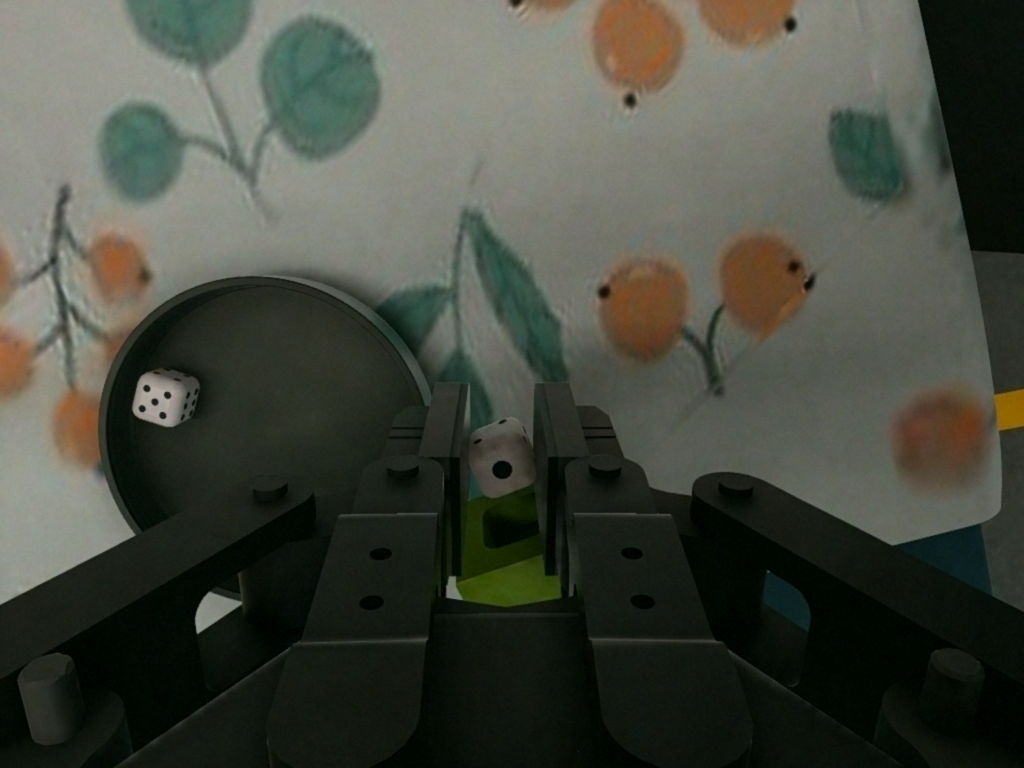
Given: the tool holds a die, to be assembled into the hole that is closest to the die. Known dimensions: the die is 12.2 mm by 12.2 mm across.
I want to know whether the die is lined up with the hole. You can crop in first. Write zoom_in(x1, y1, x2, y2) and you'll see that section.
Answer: zoom_in(430, 370, 640, 580)
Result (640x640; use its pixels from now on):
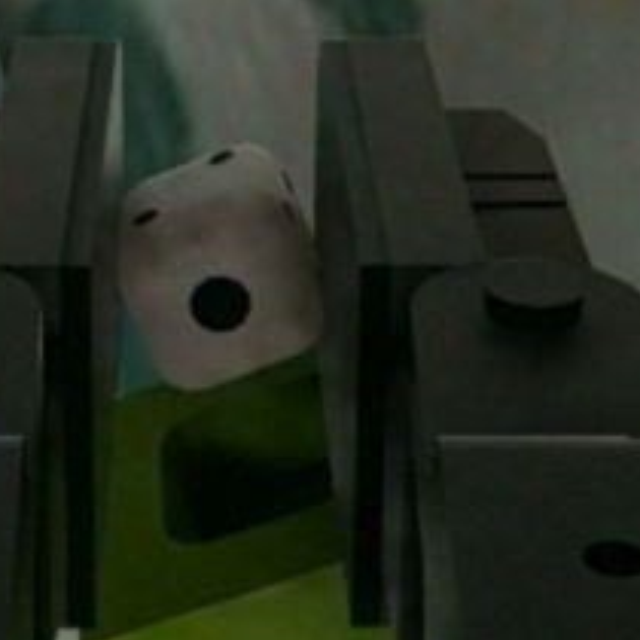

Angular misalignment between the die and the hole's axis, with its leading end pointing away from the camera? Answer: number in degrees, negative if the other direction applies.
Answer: -10

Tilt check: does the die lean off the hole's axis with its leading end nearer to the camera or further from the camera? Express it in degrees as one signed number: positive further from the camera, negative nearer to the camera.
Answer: -10

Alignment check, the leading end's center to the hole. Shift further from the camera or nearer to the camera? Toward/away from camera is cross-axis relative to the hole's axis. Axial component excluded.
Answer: Nearer

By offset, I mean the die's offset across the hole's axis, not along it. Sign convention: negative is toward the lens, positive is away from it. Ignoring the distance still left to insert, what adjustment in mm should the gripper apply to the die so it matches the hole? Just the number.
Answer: -2.8

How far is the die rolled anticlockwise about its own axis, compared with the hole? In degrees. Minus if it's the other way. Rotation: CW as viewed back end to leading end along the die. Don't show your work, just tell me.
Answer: 1
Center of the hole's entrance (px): (258, 455)
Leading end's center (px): (255, 342)
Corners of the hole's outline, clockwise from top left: (158, 425), (347, 360), (368, 488), (164, 556)
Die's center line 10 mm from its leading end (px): (196, 215)
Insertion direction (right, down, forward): [0.35, 0.82, 0.46]
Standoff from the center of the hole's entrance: 6.4 mm
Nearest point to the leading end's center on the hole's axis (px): (224, 383)
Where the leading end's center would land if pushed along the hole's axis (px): (288, 414)
